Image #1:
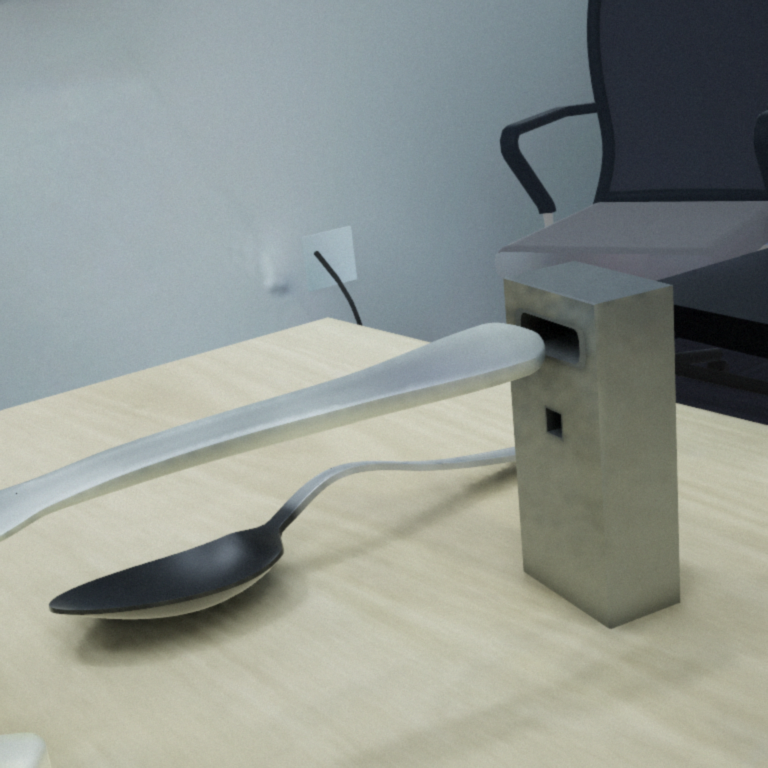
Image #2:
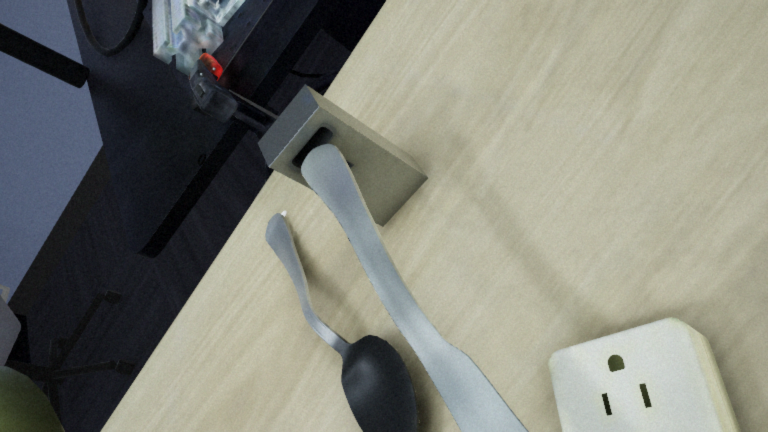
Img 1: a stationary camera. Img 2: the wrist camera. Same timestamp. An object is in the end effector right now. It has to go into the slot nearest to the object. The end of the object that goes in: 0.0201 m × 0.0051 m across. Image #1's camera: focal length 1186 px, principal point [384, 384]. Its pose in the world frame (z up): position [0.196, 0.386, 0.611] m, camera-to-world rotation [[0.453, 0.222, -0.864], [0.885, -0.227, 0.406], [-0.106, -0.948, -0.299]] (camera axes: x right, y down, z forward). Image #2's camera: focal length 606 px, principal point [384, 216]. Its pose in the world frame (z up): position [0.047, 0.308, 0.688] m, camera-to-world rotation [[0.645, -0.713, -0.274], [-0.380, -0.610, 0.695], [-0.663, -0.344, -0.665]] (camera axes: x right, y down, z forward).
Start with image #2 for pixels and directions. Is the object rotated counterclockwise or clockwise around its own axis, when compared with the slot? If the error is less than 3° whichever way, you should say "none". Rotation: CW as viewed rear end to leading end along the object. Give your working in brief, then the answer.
Across its leading end, its midline runs from [305, 157] to [322, 144]
Matched to the slot, that would run from [307, 159] to [321, 143]
So it's rolled about 14° clockwise
Answer: Clockwise
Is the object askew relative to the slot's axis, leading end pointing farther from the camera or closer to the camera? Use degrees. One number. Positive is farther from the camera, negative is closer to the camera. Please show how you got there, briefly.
If it were straight, the object would be seen about 37° from end-on
It's seen about 40° from end-on
Its rear end leans 40 - 37 = 3° farther from the camera, so its leading end points closer to the camera
Answer: -3
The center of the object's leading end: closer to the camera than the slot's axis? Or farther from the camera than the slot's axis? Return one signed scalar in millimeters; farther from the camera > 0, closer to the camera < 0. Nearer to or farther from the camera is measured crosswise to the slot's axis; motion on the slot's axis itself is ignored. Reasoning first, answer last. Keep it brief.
Image #2: leading end at [314, 151], slot at [312, 148]
Image #1: leading end at [538, 339], slot at [549, 338]
Let g be the gap along the axis, d the offset away from image #2's camera, and s the offset to the right in image #2
s ≈ 0.0 mm
In image #2 it looks 1.5 mm out along the axis: 0.6 g + 0.8 d = 1.5
In image #1 it looks 2.5 mm out along the axis: 0.85 g + 0.38 d - 0.38 s = 2.5
Solving: g = 3.2 mm, d = -0.5 mm
Answer: -0.5
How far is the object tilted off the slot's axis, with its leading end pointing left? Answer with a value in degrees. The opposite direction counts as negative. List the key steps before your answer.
Leading end at [314, 151]
50 mm back along its center line: [354, 220]
If it were straight, that would be at [351, 217]
The difference has a component of 1.6 px right
At about 2.47 px/mm, that's 1.6 / 2.47 = 0.6 mm
Its rear end leans asin(0.6 / 50) = 1° that way, so its leading end points left
Answer: 1
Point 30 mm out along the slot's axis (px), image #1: [438, 366]
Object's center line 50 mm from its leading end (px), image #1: [345, 398]
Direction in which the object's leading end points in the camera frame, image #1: [0.88, -0.27, 0.38]
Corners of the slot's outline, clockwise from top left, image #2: [321, 124], [335, 133], [303, 170], [289, 163]
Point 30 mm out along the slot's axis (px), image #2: [333, 185]
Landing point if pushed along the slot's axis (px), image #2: [312, 147]
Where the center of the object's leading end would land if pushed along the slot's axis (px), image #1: [549, 336]
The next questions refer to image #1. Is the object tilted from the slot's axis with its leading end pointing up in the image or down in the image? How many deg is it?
Up, 3°
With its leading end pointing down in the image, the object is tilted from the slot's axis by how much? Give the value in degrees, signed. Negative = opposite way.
-3
